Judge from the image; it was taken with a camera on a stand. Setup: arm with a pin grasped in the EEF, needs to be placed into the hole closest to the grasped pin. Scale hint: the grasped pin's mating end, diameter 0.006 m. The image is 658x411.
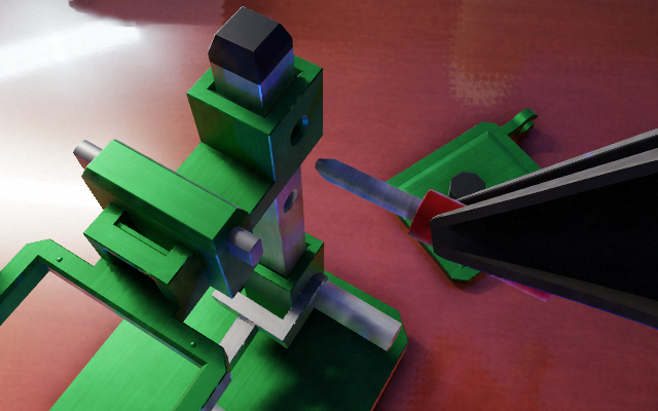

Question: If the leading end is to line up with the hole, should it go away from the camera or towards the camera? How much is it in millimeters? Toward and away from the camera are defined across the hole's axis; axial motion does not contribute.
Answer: Towards, 3.7 mm
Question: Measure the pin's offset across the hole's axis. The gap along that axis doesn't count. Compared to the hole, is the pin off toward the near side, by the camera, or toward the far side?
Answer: Toward the far side, 3.7 mm.
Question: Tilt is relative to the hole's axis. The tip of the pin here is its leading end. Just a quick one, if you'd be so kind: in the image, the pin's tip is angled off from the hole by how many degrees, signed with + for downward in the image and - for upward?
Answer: +2°
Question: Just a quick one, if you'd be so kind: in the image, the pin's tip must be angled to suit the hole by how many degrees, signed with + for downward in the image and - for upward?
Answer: -2°
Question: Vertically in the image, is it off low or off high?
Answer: Low
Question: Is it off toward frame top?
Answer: No
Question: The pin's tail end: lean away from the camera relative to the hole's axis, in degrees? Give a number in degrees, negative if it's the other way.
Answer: +2
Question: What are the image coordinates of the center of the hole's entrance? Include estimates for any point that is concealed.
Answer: [298, 130]
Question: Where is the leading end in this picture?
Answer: [316, 163]
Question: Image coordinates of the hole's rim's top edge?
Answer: [304, 118]
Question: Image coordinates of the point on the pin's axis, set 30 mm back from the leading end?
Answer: [422, 213]
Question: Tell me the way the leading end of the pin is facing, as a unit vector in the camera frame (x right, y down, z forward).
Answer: [-0.88, -0.43, 0.22]
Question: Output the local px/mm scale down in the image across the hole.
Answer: 3.9
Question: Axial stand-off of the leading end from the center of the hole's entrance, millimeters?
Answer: 7.1 mm
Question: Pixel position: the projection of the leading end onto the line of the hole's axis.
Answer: [322, 142]
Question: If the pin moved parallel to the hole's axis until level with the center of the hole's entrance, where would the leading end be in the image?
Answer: [293, 151]
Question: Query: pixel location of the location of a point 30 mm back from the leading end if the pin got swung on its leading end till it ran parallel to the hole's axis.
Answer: [420, 216]
